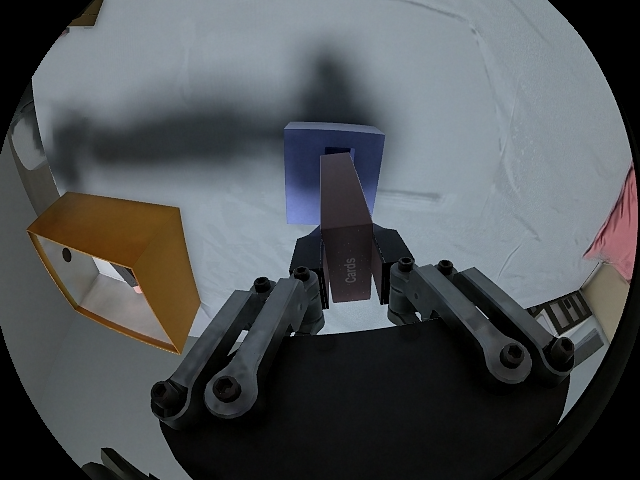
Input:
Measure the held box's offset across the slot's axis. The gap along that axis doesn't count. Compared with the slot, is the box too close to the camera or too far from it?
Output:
Too close
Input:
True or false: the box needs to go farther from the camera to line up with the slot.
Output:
True
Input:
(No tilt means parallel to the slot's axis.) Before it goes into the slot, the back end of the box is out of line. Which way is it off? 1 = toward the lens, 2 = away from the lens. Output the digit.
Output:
2
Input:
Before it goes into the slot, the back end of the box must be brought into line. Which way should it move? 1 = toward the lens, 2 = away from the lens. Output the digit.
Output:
1
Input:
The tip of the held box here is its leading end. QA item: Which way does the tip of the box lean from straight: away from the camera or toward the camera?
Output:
The tip leans 3° toward the camera.
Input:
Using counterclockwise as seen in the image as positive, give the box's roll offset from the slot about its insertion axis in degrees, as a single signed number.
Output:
10
